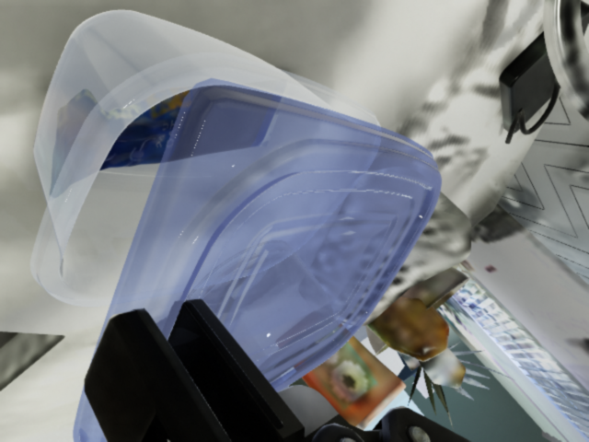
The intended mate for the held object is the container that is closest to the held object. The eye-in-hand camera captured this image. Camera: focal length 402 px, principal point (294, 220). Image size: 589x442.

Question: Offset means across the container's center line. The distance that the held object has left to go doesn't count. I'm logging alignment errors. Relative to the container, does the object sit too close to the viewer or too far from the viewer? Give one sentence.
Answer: It sits too close to the viewer.

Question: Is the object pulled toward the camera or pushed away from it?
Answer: pulled

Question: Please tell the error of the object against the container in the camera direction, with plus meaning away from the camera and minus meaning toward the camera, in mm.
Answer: -6.8 mm

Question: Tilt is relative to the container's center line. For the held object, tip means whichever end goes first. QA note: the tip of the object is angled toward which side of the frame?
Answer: Left

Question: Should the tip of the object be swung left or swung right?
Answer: It should be swung right.

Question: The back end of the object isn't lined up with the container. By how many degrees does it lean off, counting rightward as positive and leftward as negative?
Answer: +12°

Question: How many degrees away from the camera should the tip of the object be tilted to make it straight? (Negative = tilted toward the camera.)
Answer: -6°

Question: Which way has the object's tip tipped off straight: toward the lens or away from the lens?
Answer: Away from the lens, by 6°.

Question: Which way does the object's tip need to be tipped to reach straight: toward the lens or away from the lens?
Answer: Toward the lens, by 6°.
